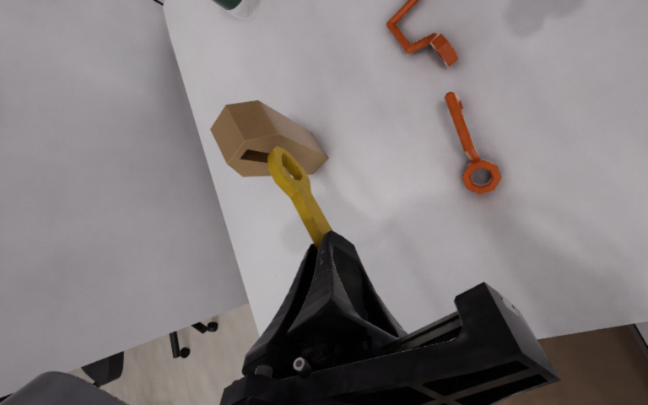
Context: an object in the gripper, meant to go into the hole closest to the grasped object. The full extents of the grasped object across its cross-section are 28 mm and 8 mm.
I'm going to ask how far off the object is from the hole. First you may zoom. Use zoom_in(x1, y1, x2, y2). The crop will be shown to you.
zoom_in(220, 50, 420, 250)
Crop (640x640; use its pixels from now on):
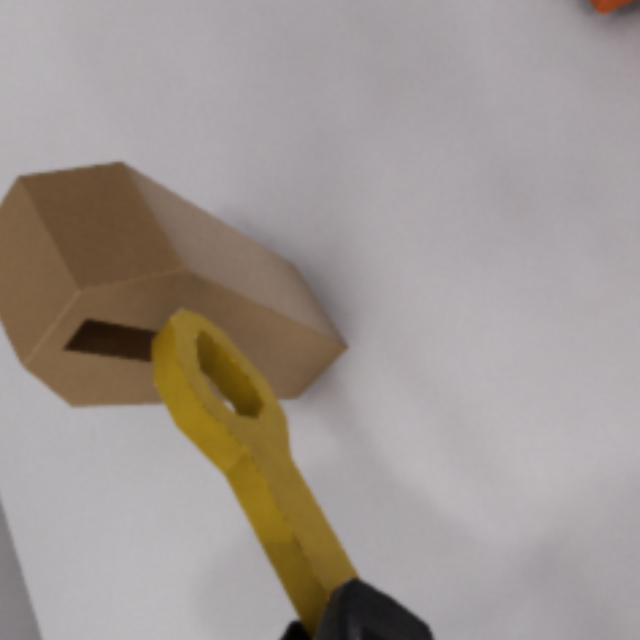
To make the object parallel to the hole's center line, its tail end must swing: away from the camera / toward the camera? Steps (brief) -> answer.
If it were straight, the object would be seen about 57° from end-on
It's seen about 53° from end-on
Its tail end leans 57 - 53 = 4° toward the camera, so its leading end points away from the camera
=> away
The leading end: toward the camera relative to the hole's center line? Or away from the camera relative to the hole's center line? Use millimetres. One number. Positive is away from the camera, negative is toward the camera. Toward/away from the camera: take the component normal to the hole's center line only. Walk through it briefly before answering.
Leading end at (180, 323), hole at (125, 342)
Gap along the axis ≈ 9.8 mm
Pushed straight in, it lands at (162, 291)
Its miss has a component of 28.5 px toward the camera
Scale that way ≈ 2.51 px/mm
Offset = 28.5 / 2.51 = 11.4 mm
=> -11.4
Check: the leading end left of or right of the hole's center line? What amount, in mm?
right, 13.3 mm
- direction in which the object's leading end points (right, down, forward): [-0.46, -0.80, 0.39]
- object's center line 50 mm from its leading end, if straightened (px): (284, 503)
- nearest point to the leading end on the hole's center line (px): (142, 374)
